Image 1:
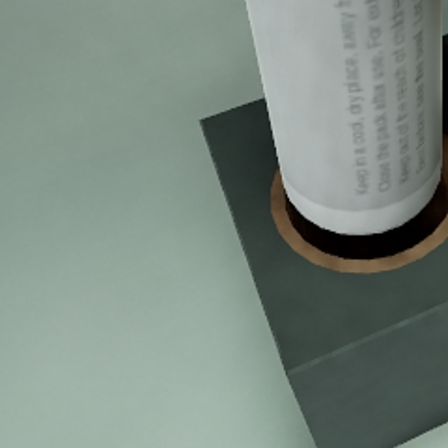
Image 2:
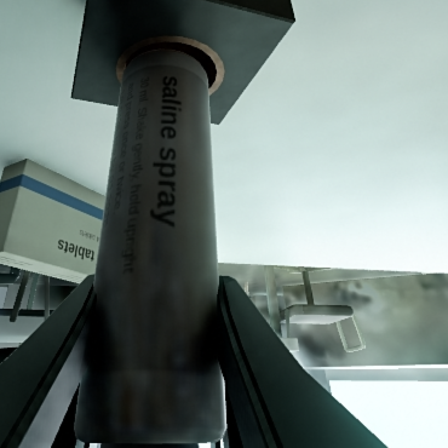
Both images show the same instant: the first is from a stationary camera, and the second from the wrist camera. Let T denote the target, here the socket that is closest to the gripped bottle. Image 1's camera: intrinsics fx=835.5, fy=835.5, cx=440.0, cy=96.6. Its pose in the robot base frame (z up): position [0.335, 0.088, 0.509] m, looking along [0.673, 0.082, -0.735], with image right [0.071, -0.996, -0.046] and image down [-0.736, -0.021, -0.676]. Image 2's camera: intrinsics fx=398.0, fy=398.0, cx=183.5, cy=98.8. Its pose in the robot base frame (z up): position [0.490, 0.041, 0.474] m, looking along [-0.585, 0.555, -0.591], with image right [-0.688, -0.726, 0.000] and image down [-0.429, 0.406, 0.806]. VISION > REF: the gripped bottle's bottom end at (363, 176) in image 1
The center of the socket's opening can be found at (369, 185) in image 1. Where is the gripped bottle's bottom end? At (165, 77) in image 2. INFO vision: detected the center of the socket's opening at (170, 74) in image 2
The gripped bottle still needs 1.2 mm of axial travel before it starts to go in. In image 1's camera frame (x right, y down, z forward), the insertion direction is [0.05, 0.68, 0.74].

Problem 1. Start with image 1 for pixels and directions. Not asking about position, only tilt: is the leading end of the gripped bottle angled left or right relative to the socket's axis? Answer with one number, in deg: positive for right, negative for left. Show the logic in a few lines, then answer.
Leading end at (363, 176)
30 mm back along its center line: (350, 48)
If it were straight, that would be at (340, 54)
The difference has a component of 11.5 px right
At about 6.72 px/mm, that's 11.5 / 6.72 = 1.7 mm
Its rear end leans asin(1.7 / 30) = 3° that way, so its leading end points left
Final answer: -3

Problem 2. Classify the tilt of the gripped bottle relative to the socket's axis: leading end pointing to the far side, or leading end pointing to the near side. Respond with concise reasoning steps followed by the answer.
If it were straight, the gripped bottle would be seen about 38° from end-on
It's seen about 40° from end-on
Its rear end leans 40 - 38 = 2° to the far side, so its leading end points to the near side
Final answer: near side

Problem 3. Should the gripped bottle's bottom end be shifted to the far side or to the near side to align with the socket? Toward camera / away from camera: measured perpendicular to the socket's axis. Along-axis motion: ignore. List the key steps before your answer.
Image 1: leading end at (363, 176), socket at (369, 185)
Image 2: leading end at (165, 77), socket at (170, 74)
Let g be the gap along the axis, d the offset away from image 1's camera, and s the offset to the right in image 1
s ≈ -0.8 mm
In image 1 it looks 1.8 mm out along the axis: 0.61 g + 0.8 d = 1.8
In image 2 it looks 1.0 mm out along the axis: 0.77 g - 0.3 d - 0.56 s = 1.0
Solving: g = 1.2 mm, d = 1.3 mm
Final answer: near side

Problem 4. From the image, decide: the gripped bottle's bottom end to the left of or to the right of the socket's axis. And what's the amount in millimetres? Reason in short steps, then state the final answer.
Leading end at (363, 176), socket at (369, 185)
Gap along the axis ≈ 1.2 mm
Pushed straight in, it lands at (364, 180)
Its miss has a component of 4.8 px left
Scale that way ≈ 5.71 px/mm
Offset = 4.8 / 5.71 = 0.8 mm
Final answer: 0.8 mm left

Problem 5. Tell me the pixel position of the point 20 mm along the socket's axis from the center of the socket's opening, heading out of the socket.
(356, 110)

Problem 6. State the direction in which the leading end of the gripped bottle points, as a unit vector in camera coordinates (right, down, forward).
[0.00, 0.71, 0.71]

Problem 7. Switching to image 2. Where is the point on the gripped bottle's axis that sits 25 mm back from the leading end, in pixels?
(162, 141)

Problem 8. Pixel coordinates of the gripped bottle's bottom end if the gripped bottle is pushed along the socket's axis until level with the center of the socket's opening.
(165, 74)

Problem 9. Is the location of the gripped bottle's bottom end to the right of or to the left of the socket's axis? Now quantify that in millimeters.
1.6 mm left

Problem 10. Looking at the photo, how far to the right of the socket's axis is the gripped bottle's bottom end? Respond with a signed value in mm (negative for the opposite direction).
-1.6

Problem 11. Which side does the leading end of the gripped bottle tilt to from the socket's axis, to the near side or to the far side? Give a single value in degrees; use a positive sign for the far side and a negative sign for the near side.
4

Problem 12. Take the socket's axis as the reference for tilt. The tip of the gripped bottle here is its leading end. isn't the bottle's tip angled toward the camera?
no

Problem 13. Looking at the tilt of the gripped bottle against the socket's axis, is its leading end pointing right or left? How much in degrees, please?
0°
